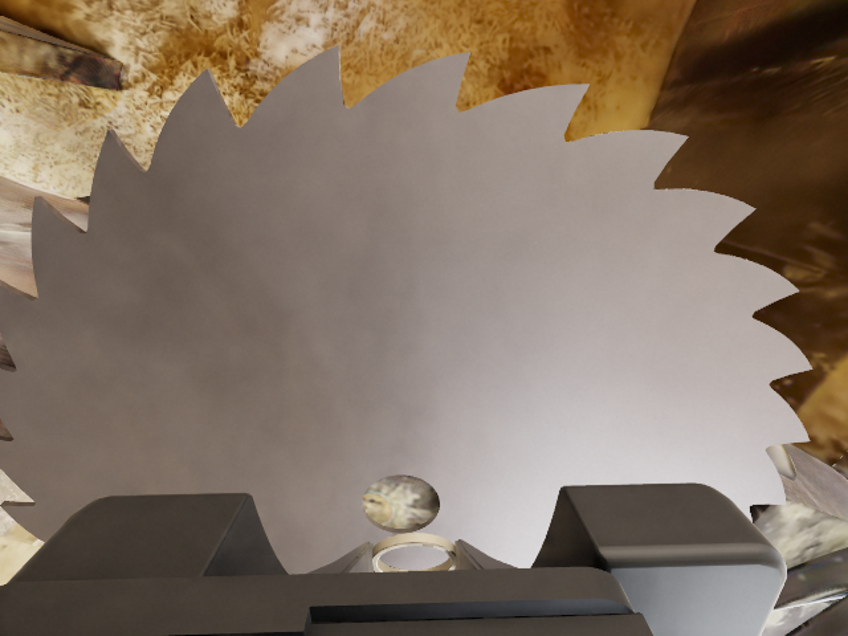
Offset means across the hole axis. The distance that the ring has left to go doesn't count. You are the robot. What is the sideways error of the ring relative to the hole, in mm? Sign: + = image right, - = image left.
+5.2 mm
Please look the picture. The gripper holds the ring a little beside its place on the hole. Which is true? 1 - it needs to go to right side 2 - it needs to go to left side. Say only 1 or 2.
2
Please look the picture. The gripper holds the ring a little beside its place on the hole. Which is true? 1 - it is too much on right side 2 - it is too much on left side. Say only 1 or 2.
1
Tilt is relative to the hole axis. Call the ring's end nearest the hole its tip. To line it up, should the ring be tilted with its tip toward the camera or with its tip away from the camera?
Tilt it 14° with its tip away from the camera.
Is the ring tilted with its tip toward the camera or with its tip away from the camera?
It's tilted 14° with its tip toward the camera.
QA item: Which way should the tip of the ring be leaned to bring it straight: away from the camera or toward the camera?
The tip should be leaned 14° away from the camera.
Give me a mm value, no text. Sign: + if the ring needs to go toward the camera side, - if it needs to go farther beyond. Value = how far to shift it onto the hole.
2.4
